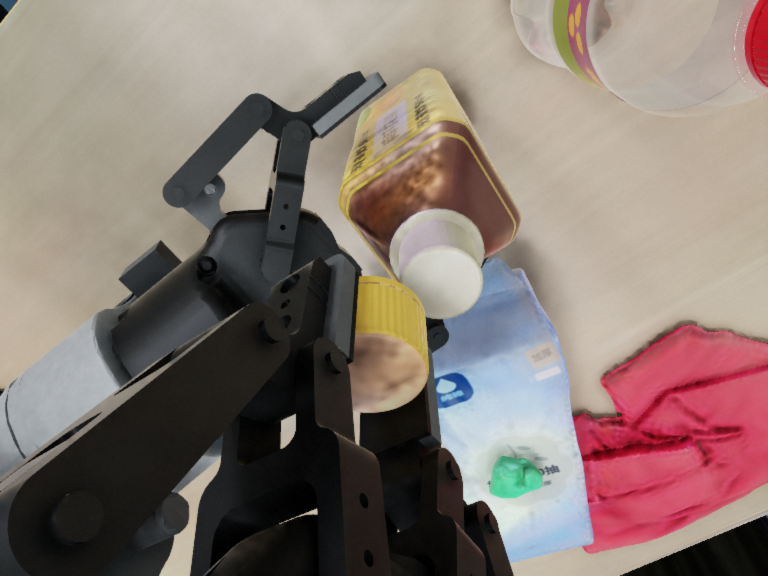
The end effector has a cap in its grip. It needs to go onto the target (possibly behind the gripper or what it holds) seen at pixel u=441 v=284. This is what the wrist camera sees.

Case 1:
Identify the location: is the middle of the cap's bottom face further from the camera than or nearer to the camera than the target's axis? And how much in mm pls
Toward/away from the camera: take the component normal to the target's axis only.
4.6 mm further

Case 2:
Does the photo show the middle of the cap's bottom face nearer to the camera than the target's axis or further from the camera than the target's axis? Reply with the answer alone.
further

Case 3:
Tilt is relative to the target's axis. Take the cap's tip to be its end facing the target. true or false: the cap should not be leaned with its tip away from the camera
false

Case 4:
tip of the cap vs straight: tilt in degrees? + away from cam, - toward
-10°
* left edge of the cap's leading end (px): (315,321)
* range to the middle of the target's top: 16.7 cm
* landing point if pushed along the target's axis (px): (371,300)
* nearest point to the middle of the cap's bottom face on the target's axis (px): (444,303)
